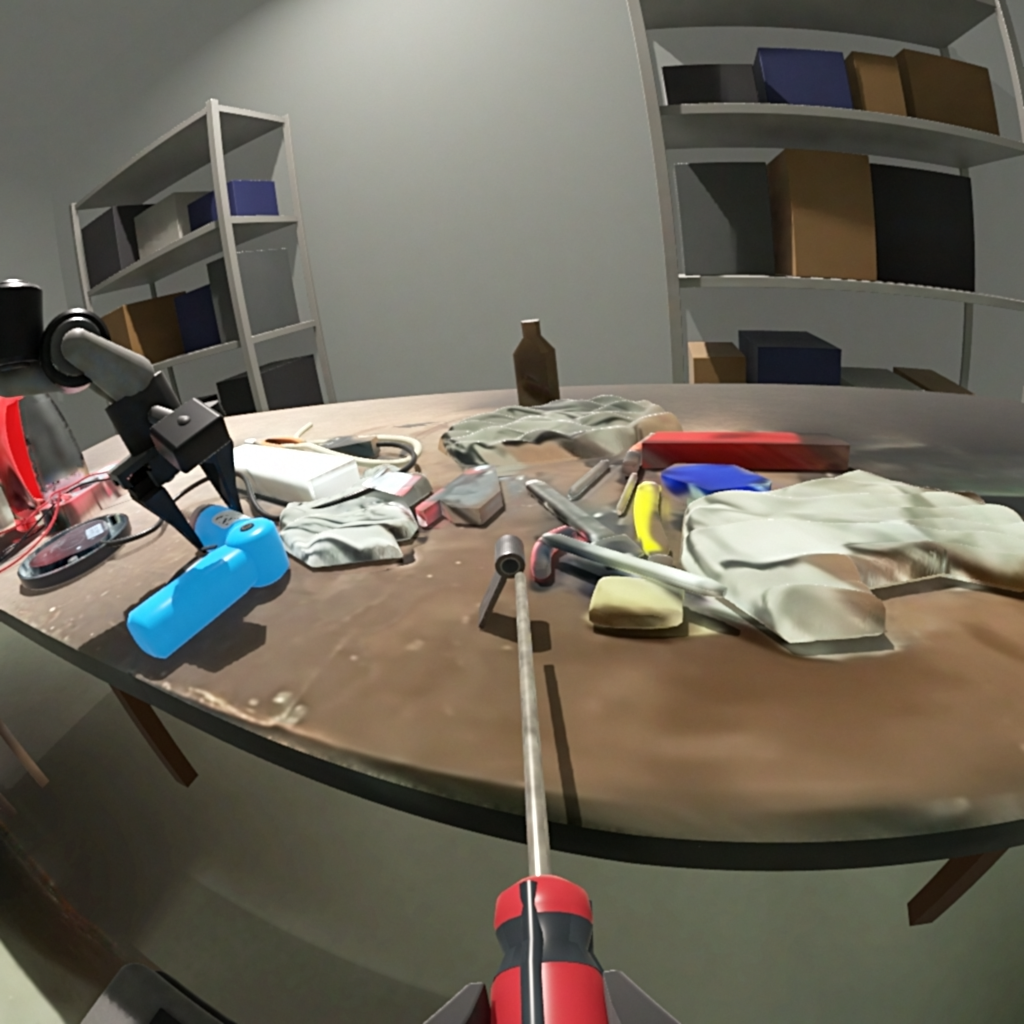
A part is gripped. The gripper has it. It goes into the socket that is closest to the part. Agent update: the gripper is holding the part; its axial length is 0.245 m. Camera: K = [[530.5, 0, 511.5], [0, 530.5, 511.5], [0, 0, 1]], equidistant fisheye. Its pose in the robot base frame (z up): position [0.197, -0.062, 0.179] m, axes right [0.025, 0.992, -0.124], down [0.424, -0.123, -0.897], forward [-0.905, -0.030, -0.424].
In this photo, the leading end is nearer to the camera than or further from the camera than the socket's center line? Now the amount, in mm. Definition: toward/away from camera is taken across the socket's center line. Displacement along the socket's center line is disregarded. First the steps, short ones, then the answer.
Leading end at (520, 577), socket at (510, 566)
Gap along the axis ≈ 13.9 mm
Pushed straight in, it lands at (519, 562)
Its miss has a component of 3.0 px nearer to the camera
Scale that way ≈ 1.67 px/mm
Offset = 3.0 / 1.67 = 1.8 mm
So: Nearer, 1.8 mm
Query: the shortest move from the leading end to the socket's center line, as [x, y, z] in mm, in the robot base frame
[0.0, -4.8, -1.4]
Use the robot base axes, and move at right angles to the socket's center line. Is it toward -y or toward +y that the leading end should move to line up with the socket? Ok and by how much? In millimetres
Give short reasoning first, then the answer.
Move to the right ≈ -4.7 mm, along [0.00, 1.00, -0.07]
Move further from the camera ≈ 1.8 mm, along [0.00, -0.07, -1.00]
y: -4.7 × 1.0 + 1.8 × -0.07 = -4.8 mm
So: -y, 4.8 mm
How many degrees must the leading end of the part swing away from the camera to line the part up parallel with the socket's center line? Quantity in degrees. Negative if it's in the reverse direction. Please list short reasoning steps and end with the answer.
If it were straight, the part would be seen about 32° from end-on
It's seen about 25° from end-on
Its rear end leans 32 - 25 = 7° nearer to the camera, so its leading end points further from the camera
So: -7
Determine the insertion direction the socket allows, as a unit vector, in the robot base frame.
[-1.00, 0.00, 0.00]
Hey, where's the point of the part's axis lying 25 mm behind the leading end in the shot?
(521, 600)
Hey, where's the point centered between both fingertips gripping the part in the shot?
(547, 1000)
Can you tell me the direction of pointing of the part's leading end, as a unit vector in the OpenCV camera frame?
[-0.01, -0.31, 0.95]
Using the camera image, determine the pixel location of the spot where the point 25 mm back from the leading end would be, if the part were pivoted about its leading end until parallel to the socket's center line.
(522, 606)
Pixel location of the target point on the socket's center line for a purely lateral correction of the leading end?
(510, 580)
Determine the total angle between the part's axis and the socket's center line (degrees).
7°
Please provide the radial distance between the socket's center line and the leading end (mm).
5.0 mm
